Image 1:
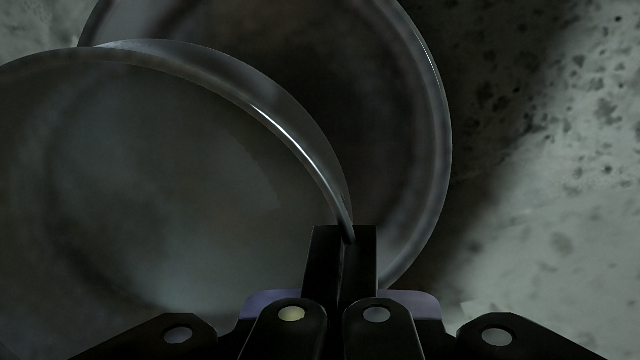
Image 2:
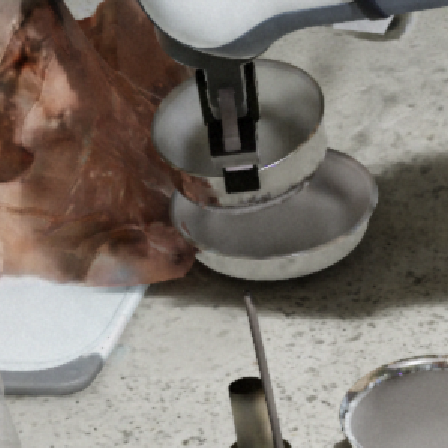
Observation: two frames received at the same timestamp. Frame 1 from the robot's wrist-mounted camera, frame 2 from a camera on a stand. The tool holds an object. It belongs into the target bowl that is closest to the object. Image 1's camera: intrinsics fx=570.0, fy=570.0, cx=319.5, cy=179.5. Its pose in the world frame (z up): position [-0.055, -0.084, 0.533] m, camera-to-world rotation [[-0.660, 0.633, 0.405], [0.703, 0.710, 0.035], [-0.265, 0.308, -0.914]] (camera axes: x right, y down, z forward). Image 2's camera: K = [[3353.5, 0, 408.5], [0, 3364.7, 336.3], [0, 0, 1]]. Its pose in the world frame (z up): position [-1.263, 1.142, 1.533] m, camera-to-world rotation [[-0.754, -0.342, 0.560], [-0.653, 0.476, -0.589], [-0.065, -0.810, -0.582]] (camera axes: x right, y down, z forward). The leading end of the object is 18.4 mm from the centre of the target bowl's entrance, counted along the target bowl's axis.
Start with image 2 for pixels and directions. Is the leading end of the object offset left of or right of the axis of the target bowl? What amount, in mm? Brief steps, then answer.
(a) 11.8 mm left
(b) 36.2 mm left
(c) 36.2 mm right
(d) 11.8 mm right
Leading end at [250, 166], target bowl at [273, 198]
Gap along the axis ≈ 18.4 mm
Pushed straight in, it lands at [253, 190]
Its miss has a component of 18.5 px left
Scale that way ≈ 1.57 px/mm
Offset = 18.5 / 1.57 = 11.8 mm
Answer: a
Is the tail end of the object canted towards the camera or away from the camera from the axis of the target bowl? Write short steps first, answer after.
Leading end at [250, 166]
10 mm back along its center line: [247, 154]
If it were straight, that would be at [249, 153]
The difference has a component of 1.2 px towards the camera
At about 0.84 px/mm, that's 1.2 / 0.84 = 1.4 mm
Its tail end leans asin(1.4 / 10) = 8° that way, so its leading end points away from the camera
Answer: towards
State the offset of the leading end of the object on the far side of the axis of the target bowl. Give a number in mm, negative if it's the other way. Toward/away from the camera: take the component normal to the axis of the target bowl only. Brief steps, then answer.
Image 2: leading end at [250, 166], target bowl at [273, 198]
Image 1: leading end at [188, 198], target bowl at [242, 147]
Let g be the gap along the axis, d the offset away from image 2's camera, and s the offset to the right in image 2
s ≈ -11.8 mm
In image 2 it looks 21.7 mm out along the axis: 0.84 g + 0.55 d = 21.7
In image 1 it looks 4.1 mm across the axis (down is positive): -0.52 d - 0.85 s = 4.1
Solving: g = 18.4 mm, d = 11.4 mm
Answer: 11.4
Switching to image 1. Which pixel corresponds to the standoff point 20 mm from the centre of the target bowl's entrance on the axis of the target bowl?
[216, 164]
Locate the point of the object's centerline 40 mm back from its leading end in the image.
[136, 272]
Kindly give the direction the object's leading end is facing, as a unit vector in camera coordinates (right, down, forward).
[0.12, -0.42, 0.90]
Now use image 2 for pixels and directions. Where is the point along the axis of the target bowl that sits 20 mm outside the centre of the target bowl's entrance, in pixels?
[270, 172]
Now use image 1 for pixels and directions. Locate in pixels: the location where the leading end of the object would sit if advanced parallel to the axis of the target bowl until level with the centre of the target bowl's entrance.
[214, 180]
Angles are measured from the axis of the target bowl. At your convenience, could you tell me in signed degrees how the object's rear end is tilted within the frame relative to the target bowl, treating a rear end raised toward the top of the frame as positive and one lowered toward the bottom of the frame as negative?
-7°
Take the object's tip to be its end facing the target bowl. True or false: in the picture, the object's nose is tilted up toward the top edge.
True
